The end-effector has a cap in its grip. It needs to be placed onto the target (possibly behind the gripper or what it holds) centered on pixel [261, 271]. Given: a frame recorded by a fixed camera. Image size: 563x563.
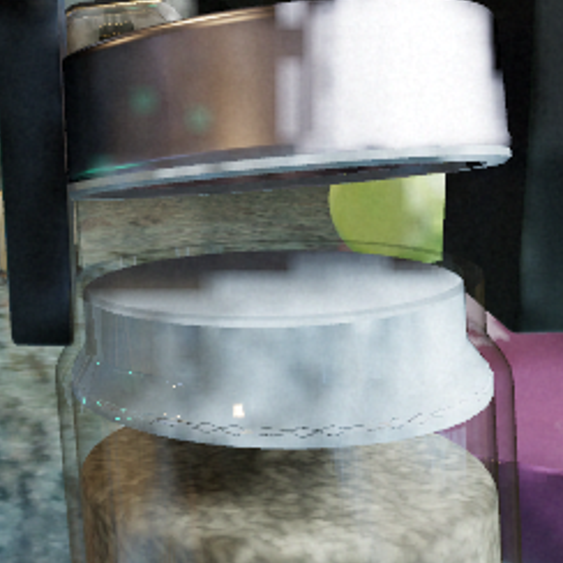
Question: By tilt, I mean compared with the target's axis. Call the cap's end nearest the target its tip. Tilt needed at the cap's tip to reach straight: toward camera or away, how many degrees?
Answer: Away, 9°
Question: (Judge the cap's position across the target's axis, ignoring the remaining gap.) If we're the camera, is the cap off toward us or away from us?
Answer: away from us
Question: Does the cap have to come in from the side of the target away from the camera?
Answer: Yes
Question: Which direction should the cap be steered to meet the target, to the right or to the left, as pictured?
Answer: It should be steered to the left.
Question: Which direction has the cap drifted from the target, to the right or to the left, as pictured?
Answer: It has drifted to the right.
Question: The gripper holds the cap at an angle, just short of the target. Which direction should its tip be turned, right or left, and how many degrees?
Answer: Left, 2 degrees
